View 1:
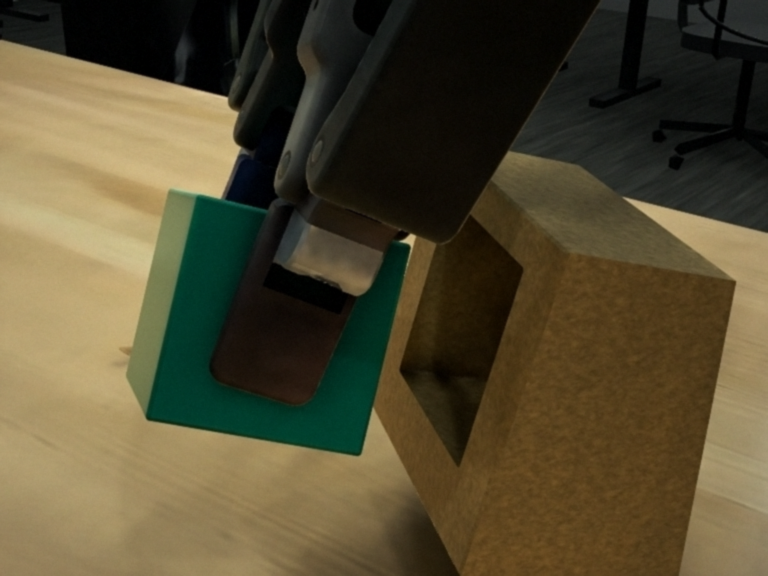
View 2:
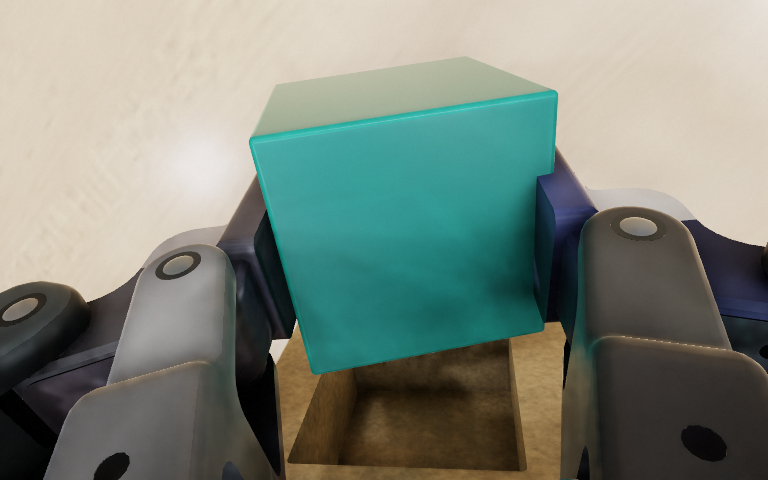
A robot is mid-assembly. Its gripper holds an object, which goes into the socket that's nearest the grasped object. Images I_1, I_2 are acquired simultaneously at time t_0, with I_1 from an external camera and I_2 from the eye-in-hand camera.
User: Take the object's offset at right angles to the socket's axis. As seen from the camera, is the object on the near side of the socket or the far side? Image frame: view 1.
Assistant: far

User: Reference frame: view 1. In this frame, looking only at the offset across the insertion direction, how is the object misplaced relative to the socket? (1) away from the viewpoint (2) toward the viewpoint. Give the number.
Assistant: 1

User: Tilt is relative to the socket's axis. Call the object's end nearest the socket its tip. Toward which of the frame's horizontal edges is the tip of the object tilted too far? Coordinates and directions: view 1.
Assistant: Toward the bottom edge

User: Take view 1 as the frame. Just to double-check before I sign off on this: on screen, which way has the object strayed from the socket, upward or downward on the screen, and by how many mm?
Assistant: Downward, 5.3 mm
